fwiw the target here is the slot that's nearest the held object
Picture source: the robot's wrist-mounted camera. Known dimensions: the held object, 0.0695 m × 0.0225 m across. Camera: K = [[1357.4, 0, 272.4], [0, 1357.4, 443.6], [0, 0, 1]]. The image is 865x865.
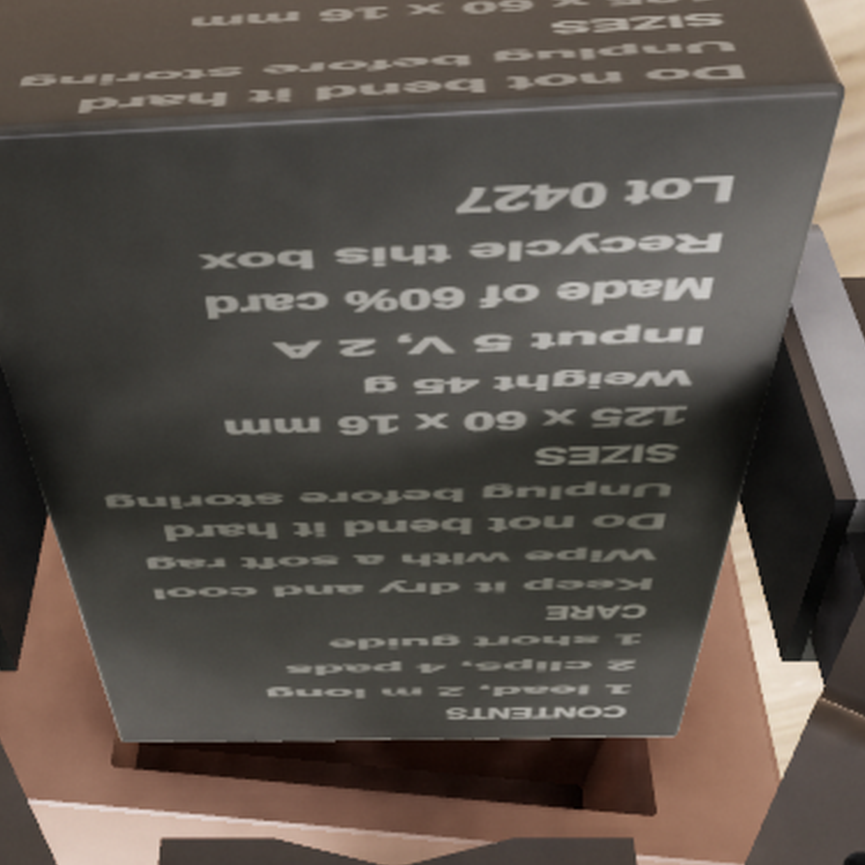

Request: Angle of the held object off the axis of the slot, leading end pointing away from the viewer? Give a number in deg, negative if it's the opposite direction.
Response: 2.9

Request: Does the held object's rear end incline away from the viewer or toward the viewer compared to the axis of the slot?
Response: Toward

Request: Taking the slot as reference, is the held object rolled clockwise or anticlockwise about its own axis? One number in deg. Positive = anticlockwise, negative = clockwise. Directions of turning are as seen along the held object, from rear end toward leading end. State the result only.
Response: 1.8

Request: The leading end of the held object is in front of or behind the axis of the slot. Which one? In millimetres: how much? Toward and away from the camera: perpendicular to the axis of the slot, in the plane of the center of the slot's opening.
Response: Behind, 0.4 mm

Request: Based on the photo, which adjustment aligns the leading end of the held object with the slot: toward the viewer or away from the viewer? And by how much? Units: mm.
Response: Toward, 0.4 mm

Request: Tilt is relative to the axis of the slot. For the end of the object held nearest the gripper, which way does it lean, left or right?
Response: left

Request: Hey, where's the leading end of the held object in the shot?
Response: x=392, y=665

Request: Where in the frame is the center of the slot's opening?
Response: x=384, y=711

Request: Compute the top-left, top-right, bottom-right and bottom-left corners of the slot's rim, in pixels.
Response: x=135, y=616, x=635, y=661, x=657, y=816, x=109, y=766

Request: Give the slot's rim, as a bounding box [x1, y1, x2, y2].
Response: [109, 616, 657, 816]

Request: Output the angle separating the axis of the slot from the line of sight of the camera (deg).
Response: 33.5°

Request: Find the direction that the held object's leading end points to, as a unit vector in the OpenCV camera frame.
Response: [0.08, 0.68, 0.73]

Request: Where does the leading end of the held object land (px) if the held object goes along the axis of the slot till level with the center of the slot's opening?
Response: x=383, y=708

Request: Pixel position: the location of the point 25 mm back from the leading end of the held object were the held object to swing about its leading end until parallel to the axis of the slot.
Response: x=418, y=543
